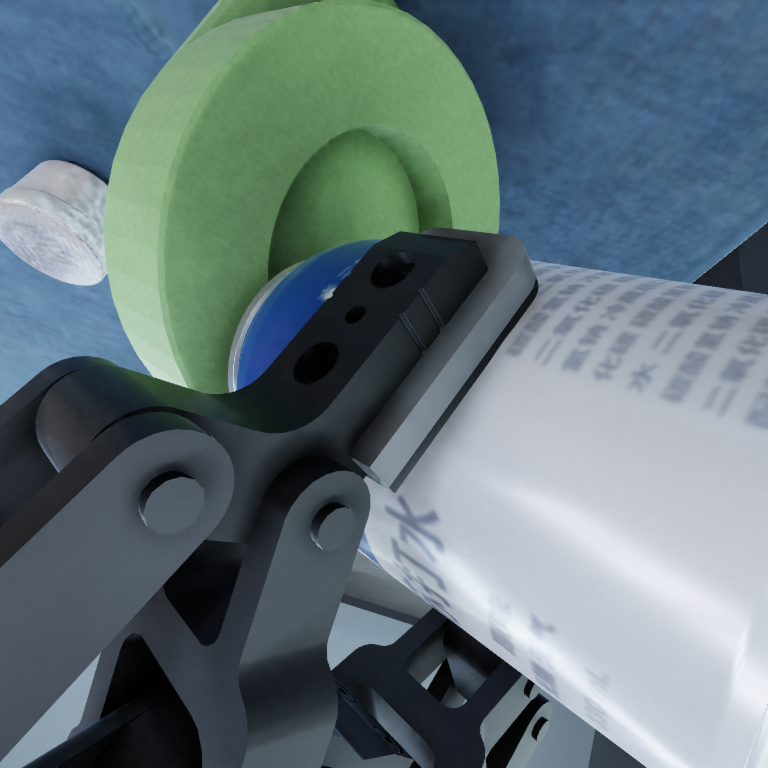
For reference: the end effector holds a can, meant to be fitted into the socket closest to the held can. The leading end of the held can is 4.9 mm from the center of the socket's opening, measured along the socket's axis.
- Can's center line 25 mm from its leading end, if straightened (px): (390, 392)
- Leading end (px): (321, 361)
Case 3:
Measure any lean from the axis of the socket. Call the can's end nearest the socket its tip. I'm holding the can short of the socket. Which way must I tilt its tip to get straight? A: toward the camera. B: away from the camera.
A
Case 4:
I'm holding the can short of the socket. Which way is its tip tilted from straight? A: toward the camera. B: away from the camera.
B
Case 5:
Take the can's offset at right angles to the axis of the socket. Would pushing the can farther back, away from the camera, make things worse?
No
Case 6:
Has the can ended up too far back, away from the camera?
No
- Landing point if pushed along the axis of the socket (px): (310, 355)
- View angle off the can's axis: 40°
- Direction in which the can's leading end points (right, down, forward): [-0.67, -0.28, 0.68]
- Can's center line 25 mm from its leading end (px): (387, 388)
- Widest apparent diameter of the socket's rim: 258 px
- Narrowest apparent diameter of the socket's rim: 180 px
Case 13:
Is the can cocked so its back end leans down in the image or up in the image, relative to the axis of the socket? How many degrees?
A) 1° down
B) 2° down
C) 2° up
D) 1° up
C
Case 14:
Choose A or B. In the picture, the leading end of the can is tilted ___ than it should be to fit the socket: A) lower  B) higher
A
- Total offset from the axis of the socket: 31 mm
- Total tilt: 4°
